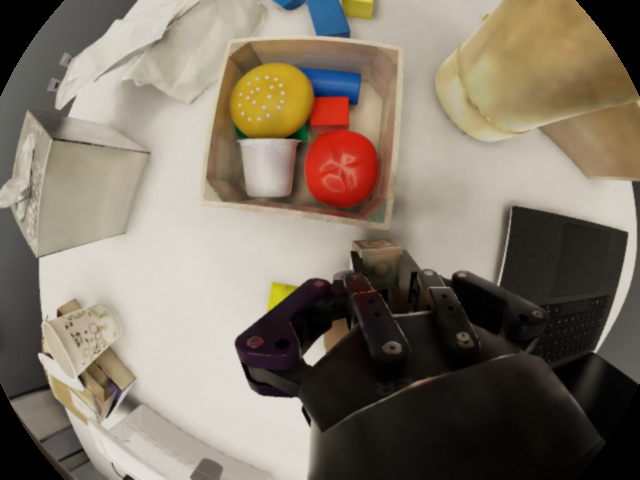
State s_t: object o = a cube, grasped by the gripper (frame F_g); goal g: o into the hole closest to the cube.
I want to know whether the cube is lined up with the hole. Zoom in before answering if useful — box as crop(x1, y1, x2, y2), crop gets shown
crop(320, 240, 420, 340)
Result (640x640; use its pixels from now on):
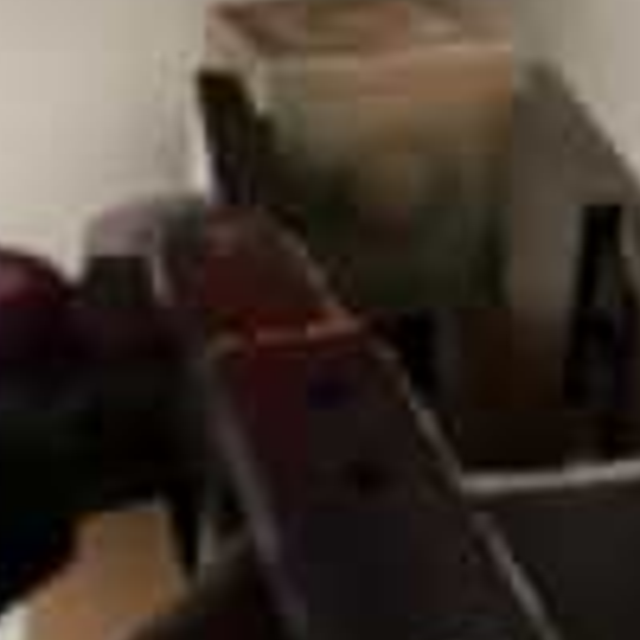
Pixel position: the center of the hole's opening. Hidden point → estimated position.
(327, 349)
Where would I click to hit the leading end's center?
(353, 270)
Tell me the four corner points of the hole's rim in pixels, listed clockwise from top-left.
(189, 303), (438, 295), (486, 401), (194, 412)
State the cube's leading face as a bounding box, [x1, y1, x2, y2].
[204, 218, 517, 332]
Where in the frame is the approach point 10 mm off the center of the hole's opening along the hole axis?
(329, 265)
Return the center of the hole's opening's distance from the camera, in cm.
17.3 cm
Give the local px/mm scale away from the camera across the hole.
3.6
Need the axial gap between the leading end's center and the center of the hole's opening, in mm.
6.4 mm
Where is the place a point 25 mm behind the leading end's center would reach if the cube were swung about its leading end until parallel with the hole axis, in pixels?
(355, 56)
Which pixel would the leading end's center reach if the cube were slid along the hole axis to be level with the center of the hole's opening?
(351, 322)
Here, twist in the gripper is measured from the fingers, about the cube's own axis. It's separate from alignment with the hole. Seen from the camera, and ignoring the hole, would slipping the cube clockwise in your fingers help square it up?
Yes
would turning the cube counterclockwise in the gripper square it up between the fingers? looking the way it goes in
no
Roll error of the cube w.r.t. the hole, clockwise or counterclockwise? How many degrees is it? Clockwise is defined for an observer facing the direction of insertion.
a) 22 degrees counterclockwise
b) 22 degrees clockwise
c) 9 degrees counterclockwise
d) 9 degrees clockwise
c
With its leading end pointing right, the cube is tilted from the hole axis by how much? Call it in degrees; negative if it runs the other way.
0
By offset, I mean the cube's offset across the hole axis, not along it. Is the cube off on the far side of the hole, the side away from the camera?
Yes
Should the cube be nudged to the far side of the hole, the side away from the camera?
No
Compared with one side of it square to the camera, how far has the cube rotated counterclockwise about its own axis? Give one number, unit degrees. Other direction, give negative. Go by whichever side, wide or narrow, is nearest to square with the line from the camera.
17
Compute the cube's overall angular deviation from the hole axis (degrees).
1 degree
